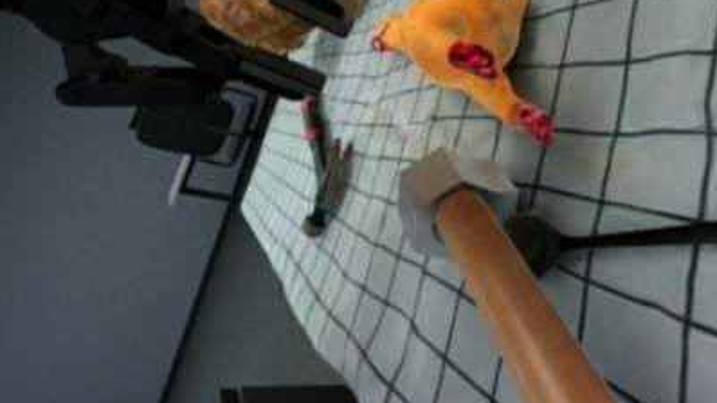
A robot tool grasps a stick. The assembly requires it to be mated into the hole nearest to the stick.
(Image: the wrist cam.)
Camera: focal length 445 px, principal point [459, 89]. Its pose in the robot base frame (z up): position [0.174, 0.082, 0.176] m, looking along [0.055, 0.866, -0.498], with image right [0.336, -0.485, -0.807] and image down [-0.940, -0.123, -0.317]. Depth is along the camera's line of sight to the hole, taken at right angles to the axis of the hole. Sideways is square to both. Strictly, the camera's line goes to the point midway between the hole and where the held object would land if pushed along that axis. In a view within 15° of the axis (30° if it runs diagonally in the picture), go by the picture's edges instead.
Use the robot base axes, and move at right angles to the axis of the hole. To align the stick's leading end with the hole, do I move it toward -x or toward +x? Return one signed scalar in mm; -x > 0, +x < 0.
9.4
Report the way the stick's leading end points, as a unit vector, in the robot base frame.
[0.31, 0.95, 0.02]
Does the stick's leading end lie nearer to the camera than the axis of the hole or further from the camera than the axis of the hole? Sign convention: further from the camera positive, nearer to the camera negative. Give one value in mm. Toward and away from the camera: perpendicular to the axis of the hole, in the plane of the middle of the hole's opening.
-11.7
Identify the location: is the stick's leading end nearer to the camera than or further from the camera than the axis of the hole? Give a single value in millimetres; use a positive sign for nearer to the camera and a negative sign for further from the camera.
11.7
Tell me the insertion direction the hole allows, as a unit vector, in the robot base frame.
[0.31, 0.95, 0.00]
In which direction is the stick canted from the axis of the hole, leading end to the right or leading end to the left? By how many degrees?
0°
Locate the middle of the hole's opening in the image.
[458, 223]
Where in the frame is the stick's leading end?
[459, 211]
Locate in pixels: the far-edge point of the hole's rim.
[467, 240]
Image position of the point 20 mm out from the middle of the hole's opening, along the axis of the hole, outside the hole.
[472, 249]
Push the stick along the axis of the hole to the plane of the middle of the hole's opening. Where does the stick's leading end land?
[456, 206]
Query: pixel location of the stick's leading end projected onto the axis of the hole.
[461, 228]
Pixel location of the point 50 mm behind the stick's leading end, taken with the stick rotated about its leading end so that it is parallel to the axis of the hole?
[501, 285]
